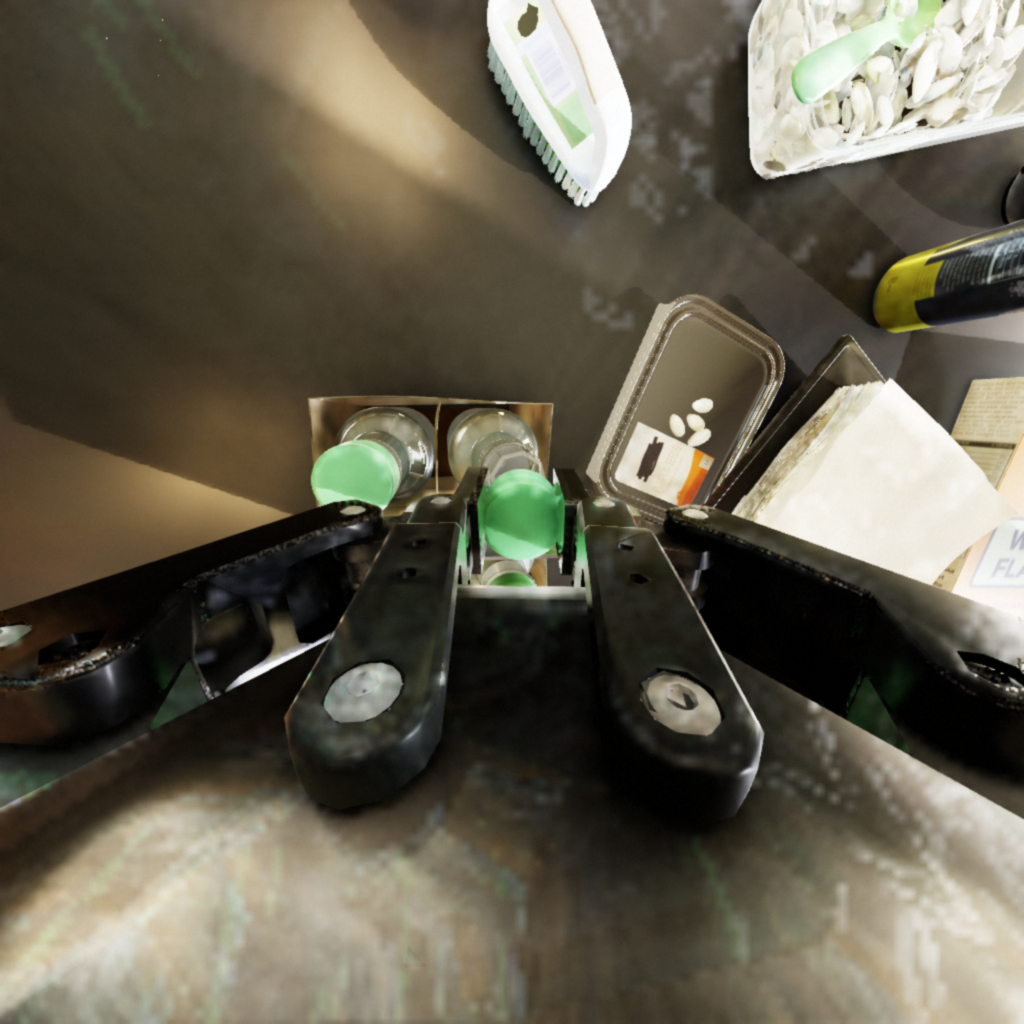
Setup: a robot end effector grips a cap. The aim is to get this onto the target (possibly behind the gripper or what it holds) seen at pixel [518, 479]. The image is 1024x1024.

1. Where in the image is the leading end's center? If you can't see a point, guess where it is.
(520, 503)
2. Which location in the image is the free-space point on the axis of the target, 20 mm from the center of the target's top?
(531, 492)
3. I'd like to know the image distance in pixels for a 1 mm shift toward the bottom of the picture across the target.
2.8
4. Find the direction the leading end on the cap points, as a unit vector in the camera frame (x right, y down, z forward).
[0.01, -0.36, 0.93]
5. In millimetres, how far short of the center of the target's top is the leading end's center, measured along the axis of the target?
5 mm
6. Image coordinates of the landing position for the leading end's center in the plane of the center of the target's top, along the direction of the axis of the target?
(517, 500)
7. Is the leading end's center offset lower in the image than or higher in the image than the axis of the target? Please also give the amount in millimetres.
8 mm lower
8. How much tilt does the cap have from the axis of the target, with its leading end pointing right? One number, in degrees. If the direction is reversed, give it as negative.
11
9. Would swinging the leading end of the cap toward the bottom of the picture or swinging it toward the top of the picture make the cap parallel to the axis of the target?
down
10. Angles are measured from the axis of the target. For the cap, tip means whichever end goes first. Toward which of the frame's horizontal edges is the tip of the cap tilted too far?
Toward the top edge
